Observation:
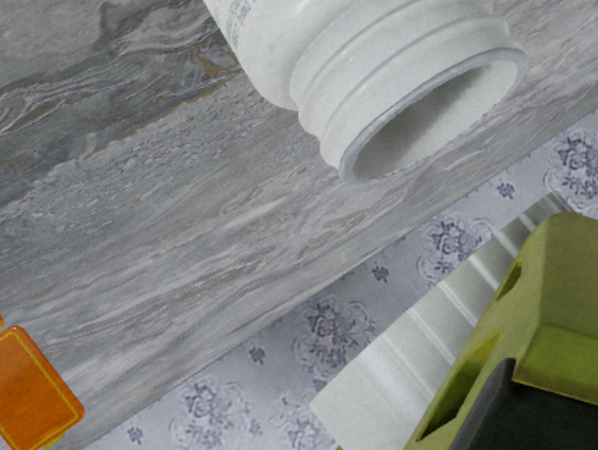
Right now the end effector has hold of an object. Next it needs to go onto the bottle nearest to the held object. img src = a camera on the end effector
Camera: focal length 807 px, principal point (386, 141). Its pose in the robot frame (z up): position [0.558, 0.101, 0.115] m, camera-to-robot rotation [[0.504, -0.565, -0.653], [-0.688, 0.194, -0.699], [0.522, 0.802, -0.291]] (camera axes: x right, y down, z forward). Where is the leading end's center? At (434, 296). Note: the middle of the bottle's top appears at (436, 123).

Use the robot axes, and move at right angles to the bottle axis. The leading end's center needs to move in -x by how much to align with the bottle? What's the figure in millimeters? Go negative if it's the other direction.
2
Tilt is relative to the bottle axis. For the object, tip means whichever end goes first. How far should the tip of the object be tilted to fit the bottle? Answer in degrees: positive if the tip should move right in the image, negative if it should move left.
+8°
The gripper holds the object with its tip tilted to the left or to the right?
The tip is tilted to the left.
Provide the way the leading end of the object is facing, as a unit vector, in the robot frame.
[-0.06, 0.15, -0.99]
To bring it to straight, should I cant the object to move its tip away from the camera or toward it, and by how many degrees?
Tip away from the camera, 4°
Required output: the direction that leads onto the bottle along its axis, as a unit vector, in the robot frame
[0.00, 0.00, -1.00]
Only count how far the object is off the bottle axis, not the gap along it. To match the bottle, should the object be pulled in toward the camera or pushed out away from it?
Pushed out
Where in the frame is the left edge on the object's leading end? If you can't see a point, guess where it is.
(313, 403)
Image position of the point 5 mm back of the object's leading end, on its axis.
(460, 327)
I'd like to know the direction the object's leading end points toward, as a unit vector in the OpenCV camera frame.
[-0.64, -0.73, 0.22]
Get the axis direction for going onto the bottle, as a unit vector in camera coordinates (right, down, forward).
[-0.52, -0.80, 0.29]
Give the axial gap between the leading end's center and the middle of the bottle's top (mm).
25 mm
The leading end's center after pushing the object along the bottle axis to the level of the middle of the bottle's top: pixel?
(338, 143)
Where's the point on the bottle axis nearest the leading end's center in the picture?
(524, 253)
